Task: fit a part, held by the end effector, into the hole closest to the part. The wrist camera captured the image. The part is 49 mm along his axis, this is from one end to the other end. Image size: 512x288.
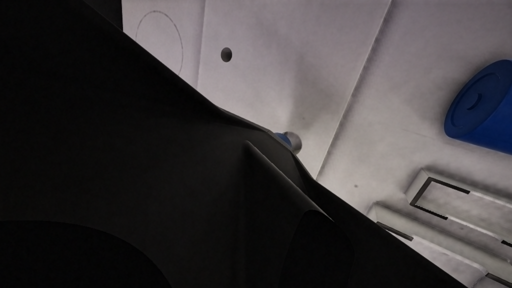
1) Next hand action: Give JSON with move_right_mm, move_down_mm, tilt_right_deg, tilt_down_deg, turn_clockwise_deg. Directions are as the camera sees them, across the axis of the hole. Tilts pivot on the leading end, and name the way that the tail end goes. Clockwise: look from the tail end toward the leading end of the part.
{"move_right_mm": -0.8, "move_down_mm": 5.2, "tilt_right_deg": -6, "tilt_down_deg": 5, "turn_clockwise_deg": 0}

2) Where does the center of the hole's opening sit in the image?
[288, 144]

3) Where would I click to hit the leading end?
[277, 147]

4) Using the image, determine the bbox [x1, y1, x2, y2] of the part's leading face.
[262, 132, 292, 162]

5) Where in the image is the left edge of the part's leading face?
[262, 145]

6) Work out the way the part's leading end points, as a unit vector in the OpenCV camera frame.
[0.35, -0.19, 0.92]

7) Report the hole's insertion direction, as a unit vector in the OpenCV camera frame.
[0.44, -0.26, 0.86]

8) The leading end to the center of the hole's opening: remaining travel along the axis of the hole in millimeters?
25 mm

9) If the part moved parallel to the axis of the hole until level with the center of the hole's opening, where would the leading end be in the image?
[290, 136]

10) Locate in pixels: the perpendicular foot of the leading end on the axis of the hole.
[275, 156]
